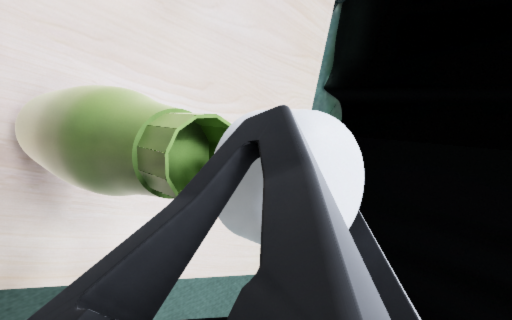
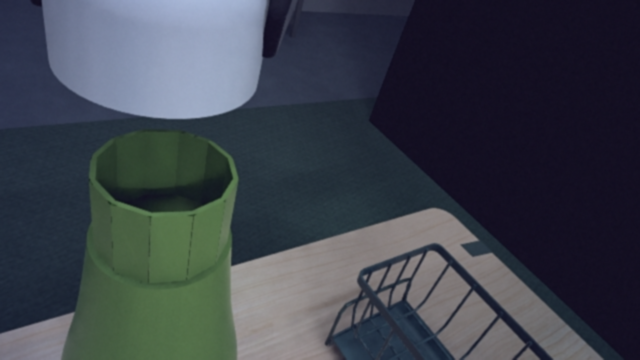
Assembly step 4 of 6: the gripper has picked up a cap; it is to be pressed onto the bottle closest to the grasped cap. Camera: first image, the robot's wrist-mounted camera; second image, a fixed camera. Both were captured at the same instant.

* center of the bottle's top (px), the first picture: [207, 160]
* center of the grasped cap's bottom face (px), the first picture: [262, 174]
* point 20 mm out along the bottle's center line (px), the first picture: [239, 167]
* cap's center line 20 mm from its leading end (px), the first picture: [308, 183]
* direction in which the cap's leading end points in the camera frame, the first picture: [-0.67, -0.11, 0.73]
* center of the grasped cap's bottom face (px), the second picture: [161, 64]
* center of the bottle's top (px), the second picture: [167, 168]
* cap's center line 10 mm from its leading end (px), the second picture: [162, 21]
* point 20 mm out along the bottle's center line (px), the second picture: [170, 102]
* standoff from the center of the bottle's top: 29.6 mm
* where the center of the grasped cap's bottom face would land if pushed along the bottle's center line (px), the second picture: [157, 168]
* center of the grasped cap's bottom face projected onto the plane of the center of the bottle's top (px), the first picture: [212, 163]
